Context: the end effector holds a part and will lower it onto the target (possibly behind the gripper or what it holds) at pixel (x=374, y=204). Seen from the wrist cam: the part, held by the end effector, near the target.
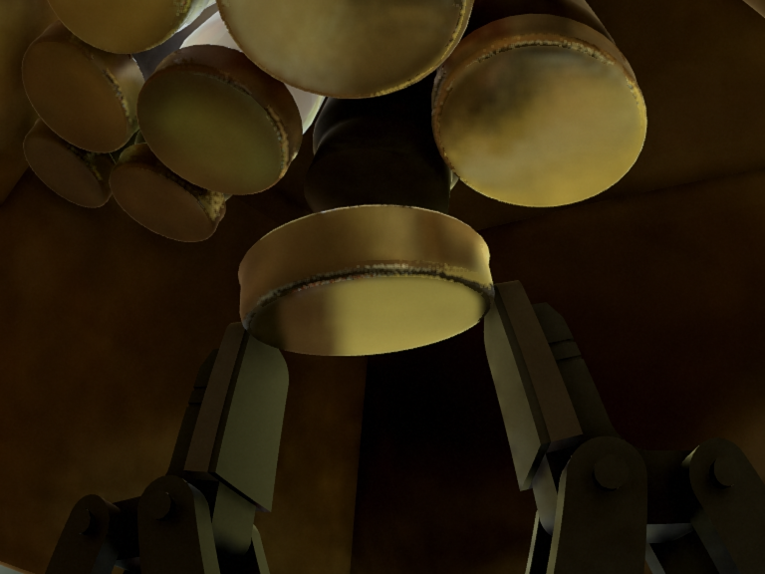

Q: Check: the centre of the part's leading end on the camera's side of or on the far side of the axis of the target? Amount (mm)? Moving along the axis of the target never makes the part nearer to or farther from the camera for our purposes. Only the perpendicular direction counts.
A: 18 mm to the camera's side

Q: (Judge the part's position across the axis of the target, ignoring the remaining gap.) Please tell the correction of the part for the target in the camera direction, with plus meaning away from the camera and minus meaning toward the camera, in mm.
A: +18 mm

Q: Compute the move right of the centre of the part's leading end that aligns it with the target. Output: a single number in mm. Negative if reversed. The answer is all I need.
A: -2

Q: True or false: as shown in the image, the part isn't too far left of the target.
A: True

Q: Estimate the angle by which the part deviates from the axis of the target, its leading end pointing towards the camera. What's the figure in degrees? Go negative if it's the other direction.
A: 1

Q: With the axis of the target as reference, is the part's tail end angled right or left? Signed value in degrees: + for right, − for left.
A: 16

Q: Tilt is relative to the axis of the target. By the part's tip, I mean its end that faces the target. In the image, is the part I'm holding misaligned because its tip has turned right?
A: No

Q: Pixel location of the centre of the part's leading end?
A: (364, 277)

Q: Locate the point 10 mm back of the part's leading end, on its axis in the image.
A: (369, 323)

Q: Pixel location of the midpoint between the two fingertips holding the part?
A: (376, 345)

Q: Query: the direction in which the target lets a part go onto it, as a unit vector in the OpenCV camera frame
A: [0.18, -0.88, 0.45]

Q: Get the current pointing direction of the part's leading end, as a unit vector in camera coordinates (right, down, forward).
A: [-0.10, -0.91, 0.40]

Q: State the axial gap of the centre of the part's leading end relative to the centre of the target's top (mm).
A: 33

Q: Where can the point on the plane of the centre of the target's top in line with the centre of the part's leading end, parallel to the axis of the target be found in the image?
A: (391, 163)

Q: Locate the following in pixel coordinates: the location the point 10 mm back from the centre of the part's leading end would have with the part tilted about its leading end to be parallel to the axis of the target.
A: (354, 322)

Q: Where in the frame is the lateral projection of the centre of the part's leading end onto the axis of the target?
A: (349, 307)
